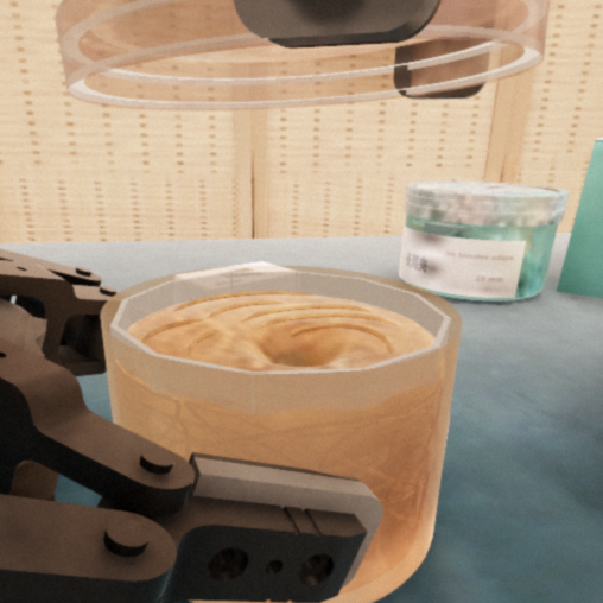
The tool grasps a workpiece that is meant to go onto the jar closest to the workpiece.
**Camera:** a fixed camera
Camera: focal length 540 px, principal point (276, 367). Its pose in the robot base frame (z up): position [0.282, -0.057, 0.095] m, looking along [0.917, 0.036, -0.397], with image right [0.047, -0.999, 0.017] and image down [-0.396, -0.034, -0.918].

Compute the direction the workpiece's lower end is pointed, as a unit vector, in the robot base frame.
[-0.04, -0.07, -1.00]

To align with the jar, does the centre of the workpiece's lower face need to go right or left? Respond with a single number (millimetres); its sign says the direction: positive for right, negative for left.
-2.9

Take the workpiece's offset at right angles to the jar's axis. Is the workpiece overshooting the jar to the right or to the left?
right

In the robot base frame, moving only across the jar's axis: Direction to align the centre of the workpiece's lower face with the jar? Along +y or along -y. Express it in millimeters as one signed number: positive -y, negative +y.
-3.0

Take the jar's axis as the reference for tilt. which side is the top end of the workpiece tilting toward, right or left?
left

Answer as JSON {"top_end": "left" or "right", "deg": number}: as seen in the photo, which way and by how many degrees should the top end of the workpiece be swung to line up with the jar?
{"top_end": "right", "deg": 4}

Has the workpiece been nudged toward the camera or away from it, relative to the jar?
Toward it

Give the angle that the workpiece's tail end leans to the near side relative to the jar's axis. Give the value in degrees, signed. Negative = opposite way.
-2

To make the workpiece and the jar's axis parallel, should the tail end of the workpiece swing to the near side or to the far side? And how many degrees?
Near side, 2 deg

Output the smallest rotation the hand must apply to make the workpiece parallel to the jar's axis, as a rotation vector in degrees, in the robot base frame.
[4, -2, 0]

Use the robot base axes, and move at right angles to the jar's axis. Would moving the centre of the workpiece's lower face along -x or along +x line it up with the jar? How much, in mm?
+x, 5.7 mm

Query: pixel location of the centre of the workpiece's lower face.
(299, 87)

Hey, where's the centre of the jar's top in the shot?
(280, 308)

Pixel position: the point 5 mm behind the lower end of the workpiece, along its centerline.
(298, 58)

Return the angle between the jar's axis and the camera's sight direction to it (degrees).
73 deg

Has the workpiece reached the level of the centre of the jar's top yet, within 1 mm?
No

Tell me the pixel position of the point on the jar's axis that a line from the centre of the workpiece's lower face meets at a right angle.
(285, 89)

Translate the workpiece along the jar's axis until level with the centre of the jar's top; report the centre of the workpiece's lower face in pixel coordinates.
(292, 315)

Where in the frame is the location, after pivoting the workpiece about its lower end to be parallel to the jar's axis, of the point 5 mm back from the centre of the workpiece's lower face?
(300, 58)

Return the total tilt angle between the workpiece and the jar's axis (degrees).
5 deg
